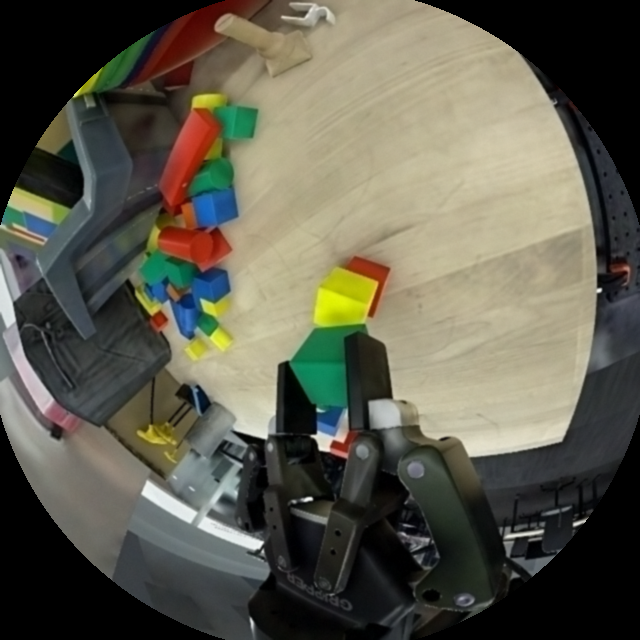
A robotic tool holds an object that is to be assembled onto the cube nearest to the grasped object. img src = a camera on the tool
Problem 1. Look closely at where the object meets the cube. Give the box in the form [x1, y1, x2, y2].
[280, 240, 450, 410]
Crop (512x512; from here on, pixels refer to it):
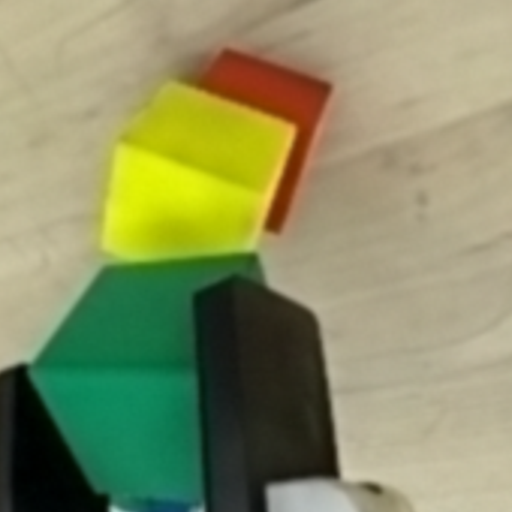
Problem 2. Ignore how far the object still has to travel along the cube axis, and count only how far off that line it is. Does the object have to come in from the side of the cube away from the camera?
Yes
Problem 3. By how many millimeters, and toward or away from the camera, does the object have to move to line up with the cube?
1.7 mm toward the camera.
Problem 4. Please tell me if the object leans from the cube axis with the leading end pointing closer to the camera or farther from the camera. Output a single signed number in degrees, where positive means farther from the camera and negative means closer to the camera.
4
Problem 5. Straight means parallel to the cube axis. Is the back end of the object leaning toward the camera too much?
Yes
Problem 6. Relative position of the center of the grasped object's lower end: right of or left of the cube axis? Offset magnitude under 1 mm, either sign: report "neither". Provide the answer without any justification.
right
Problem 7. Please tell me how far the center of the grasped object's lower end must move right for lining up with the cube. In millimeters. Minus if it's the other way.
-13.3
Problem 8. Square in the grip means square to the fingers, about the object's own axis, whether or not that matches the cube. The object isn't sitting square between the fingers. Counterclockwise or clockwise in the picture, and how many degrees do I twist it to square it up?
Counterclockwise, 19°
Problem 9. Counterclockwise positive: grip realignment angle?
+19°
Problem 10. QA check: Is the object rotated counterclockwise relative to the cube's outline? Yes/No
Yes
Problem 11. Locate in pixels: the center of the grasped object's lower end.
(200, 323)
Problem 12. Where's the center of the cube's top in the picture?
(174, 225)
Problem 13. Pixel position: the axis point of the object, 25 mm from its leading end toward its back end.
(150, 422)
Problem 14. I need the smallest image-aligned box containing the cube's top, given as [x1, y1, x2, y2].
[97, 139, 265, 303]
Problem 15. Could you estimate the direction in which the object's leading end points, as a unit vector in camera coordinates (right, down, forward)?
[0.39, -0.53, 0.75]
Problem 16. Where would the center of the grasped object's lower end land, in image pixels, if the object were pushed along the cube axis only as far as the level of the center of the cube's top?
(230, 263)
